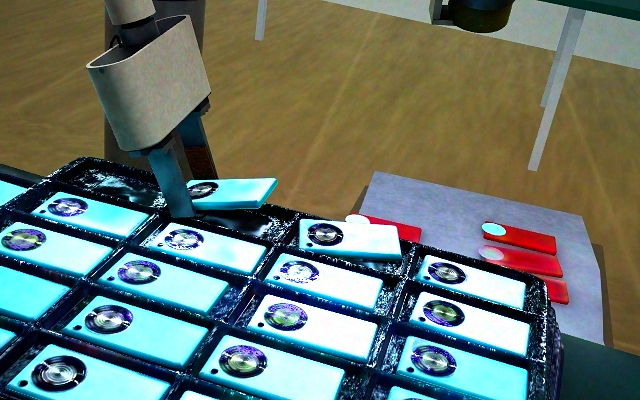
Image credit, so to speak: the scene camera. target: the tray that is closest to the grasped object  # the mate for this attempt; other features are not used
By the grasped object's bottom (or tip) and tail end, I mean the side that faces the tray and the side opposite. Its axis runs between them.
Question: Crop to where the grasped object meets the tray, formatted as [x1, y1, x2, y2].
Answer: [40, 0, 330, 290]
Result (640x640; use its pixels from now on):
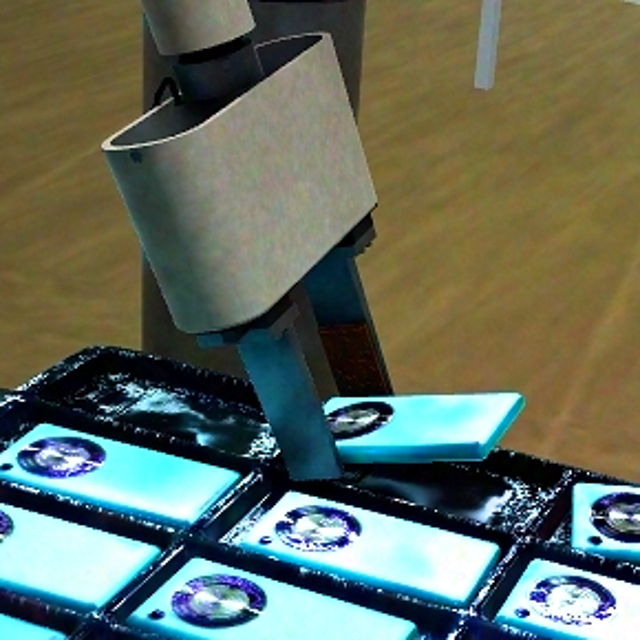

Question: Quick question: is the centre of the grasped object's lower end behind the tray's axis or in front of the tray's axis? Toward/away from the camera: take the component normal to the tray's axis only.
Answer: in front

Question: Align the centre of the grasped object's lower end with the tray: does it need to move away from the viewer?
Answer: yes

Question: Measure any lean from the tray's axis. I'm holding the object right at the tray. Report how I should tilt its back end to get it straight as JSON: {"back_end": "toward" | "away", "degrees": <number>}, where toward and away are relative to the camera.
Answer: {"back_end": "toward", "degrees": 2}

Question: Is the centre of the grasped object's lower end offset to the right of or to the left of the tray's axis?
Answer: left

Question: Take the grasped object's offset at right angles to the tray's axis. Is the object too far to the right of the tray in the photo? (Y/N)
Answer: N

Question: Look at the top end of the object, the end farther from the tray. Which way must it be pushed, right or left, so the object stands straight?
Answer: Right

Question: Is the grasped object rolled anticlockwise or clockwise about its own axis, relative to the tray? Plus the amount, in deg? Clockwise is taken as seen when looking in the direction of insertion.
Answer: clockwise, 1°

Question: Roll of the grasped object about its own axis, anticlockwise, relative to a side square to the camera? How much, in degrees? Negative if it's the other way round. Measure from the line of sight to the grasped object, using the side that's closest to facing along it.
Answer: -32

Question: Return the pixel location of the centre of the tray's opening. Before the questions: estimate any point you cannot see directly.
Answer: [423, 466]

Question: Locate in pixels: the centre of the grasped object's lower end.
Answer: [405, 433]

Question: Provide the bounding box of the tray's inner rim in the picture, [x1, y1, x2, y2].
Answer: [272, 406, 568, 533]

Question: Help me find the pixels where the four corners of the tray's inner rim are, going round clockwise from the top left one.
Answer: [272, 463], [335, 406], [568, 469], [522, 533]

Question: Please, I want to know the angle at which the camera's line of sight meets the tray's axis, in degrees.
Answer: 60°

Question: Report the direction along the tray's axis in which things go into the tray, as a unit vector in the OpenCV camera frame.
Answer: [-0.14, 0.87, 0.47]

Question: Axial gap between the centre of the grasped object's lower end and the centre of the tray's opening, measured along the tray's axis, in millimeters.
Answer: 20.1 mm

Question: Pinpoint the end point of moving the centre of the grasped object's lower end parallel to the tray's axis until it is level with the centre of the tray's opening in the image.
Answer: [402, 470]

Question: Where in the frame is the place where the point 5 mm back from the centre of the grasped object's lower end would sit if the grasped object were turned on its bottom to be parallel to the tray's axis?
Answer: [406, 424]
